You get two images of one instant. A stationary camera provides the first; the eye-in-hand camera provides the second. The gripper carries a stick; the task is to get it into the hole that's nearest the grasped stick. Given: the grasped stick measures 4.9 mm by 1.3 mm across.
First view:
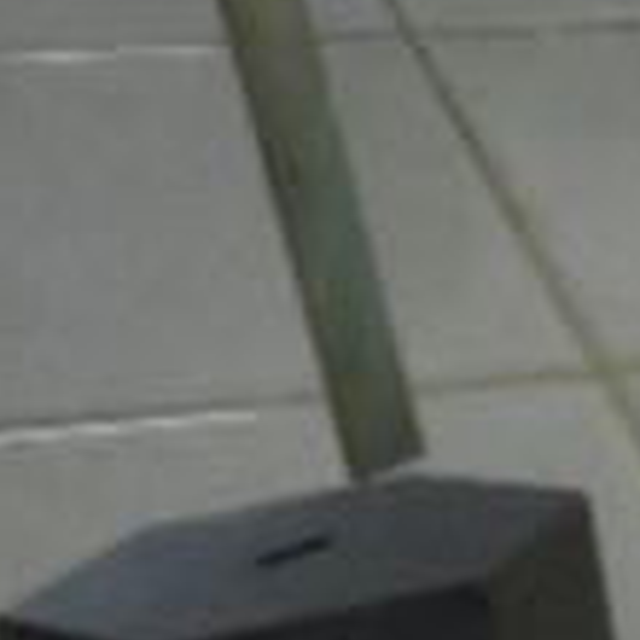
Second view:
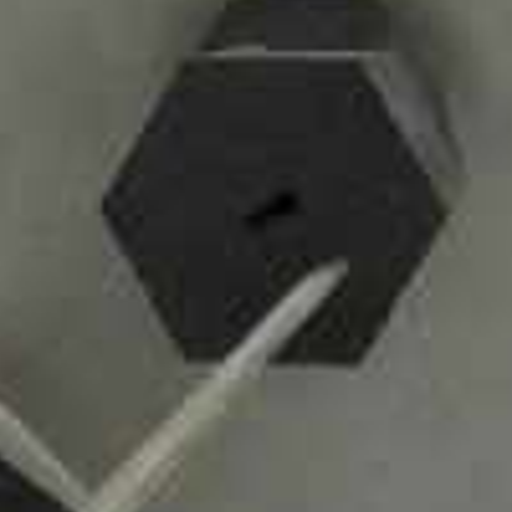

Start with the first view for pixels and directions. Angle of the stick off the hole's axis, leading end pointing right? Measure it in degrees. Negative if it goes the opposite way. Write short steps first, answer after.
Leading end at [389, 467]
20 mm back along its center line: [295, 122]
If it were straight, that would be at [316, 115]
The difference has a component of 22.3 px left
At about 18.56 px/mm, that's 22.3 / 18.56 = 1.2 mm
Its back end leans asin(1.2 / 20) = 3° that way, so its leading end points right
Answer: 3
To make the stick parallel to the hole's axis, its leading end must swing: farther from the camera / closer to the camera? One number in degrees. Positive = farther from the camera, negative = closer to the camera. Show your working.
If it were straight, the stick would be seen about 78° from end-on
It's seen about 74° from end-on
Its back end leans 78 - 74 = 4° closer to the camera, so its leading end points farther from the camera
Answer: -4
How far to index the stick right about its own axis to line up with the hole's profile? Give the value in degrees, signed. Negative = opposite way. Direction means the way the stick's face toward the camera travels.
1
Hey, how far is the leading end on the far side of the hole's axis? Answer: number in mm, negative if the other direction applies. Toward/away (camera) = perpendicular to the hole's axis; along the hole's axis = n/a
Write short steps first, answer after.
Leading end at [389, 467], hole at [295, 551]
Gap along the axis ≈ 5.0 mm
Pushed straight in, it lands at [406, 551]
Its miss has a component of 21.8 px closer to the camera
Scale that way ≈ 3.99 px/mm
Offset = 21.8 / 3.99 = 5.5 mm
Answer: -5.5
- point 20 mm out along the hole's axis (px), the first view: [221, 217]
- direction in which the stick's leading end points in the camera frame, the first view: [0.19, 0.91, 0.38]
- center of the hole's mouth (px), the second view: [271, 211]
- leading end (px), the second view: [325, 274]
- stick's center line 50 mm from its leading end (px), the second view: [225, 383]
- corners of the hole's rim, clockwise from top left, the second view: [242, 216], [289, 189], [299, 206], [252, 233]
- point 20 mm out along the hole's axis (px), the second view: [246, 229]
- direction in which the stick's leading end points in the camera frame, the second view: [0.25, -0.05, 0.97]
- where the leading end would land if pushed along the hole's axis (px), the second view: [330, 269]
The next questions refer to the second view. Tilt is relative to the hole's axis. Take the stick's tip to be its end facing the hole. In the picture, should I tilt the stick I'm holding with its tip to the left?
Yes
